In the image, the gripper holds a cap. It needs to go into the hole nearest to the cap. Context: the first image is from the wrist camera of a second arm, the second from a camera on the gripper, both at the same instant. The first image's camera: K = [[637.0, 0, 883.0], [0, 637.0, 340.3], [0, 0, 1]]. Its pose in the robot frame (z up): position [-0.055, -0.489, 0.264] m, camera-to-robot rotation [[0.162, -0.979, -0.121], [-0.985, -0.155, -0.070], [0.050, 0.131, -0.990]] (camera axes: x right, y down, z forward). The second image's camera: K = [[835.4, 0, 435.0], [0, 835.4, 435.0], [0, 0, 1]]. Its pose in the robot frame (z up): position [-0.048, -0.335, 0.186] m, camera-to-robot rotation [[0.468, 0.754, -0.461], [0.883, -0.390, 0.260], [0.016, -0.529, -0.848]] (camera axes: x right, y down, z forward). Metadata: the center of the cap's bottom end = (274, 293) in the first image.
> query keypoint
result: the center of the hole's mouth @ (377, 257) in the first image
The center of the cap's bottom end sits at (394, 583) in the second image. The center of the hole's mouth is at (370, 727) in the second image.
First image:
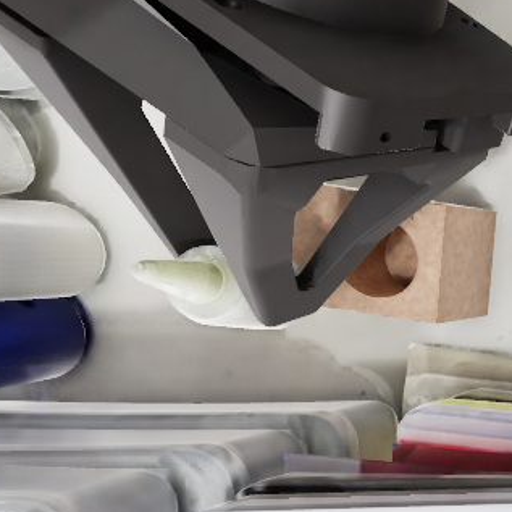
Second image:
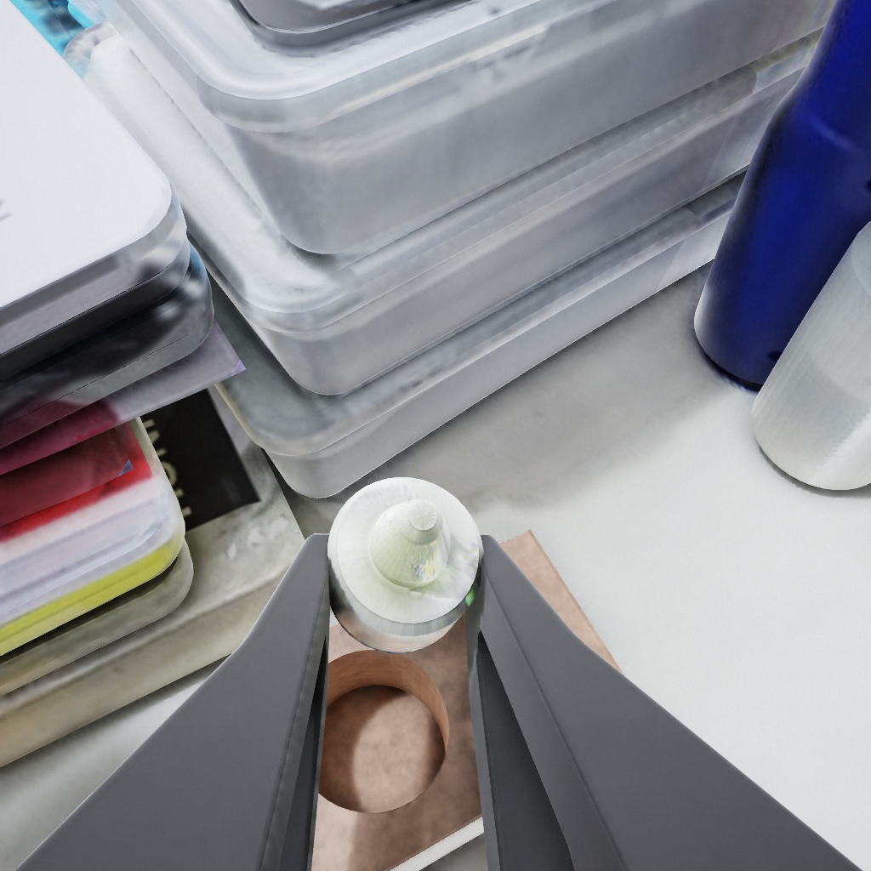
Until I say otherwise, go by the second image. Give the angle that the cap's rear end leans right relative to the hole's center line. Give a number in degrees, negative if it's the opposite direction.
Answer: +4

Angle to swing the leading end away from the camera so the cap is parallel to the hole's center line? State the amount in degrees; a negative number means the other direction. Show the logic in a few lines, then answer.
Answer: If it were straight, the cap would be seen about 22° from end-on
It's seen about 13° from end-on
Its rear end leans 22 - 13 = 9° towards the camera, so its leading end points away from the camera
Answer: -9

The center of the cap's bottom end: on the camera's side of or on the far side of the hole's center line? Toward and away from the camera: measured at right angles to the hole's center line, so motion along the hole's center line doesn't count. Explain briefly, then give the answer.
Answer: The second image: leading end at (394, 583), hole at (370, 727)
The first image: leading end at (274, 293), hole at (377, 257)
Let g be the gap along the axis, d the offset away from the second image's camera, and s the offset to the right in the second image
s ≈ 7.1 mm
In the second image it looks 20.7 mm out along the axis: 0.23 g + 0.97 d - 0.1 s = 20.7
In the first image it looks 25.8 mm out along the axis: 0.58 g + 0.39 d + 0.72 s = 25.8
Solving: g = 24.8 mm, d = 16.2 mm
Answer: Far side

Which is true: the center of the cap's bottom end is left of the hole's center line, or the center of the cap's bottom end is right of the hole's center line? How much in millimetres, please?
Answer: 7.1 mm right
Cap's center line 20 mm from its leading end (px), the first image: (211, 283)
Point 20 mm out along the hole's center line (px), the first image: (330, 257)
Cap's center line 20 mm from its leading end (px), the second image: (404, 552)
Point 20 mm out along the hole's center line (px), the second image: (364, 698)
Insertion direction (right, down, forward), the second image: [-0.02, 0.53, 0.85]
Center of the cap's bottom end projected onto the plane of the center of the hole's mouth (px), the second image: (397, 633)
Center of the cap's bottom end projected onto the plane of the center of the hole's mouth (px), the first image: (338, 288)
